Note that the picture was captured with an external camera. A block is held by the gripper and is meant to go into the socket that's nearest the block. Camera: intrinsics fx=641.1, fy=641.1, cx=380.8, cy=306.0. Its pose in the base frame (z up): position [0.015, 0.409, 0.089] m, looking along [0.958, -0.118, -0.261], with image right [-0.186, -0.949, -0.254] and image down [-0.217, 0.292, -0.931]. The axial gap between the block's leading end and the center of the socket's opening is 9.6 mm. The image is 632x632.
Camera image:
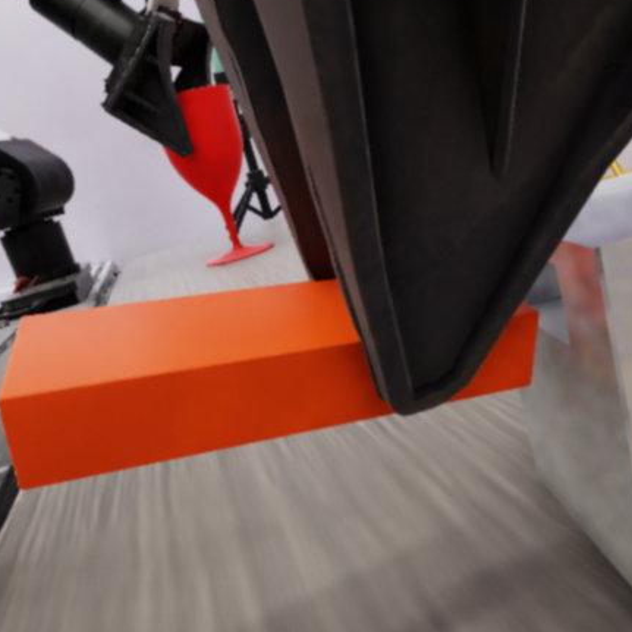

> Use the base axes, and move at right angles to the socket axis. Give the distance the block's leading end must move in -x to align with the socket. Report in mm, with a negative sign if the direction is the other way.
-5.3
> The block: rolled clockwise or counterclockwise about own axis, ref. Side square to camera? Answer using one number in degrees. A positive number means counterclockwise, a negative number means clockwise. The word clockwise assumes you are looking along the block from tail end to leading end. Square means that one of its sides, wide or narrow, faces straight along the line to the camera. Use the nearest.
-27.9
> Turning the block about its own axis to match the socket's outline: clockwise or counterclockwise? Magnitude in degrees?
Counterclockwise, 11.8 degrees
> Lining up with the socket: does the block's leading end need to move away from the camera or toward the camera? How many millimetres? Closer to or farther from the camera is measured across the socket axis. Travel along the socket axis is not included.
Away, 4.5 mm
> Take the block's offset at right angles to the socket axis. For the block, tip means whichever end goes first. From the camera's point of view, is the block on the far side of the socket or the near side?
The near side
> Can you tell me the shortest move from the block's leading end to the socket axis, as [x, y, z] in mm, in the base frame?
[5.3, -0.1, 1.5]
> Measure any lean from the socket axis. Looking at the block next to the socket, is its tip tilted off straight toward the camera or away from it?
Its tip is tilted off away from the camera.
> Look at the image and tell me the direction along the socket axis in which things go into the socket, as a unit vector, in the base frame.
[-0.02, -1.00, 0.00]
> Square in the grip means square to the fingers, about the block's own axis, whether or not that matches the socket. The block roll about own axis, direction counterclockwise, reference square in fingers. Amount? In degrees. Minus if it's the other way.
+2.6
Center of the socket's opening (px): (531, 290)
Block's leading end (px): (495, 319)
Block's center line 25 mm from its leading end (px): (365, 340)
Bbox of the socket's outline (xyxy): [498, 243, 571, 346]
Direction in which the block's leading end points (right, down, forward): [0.93, -0.13, 0.34]
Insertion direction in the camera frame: [0.95, -0.29, 0.10]
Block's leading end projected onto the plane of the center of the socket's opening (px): (544, 303)
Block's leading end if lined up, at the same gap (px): (484, 305)
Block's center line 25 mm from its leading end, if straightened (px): (362, 360)
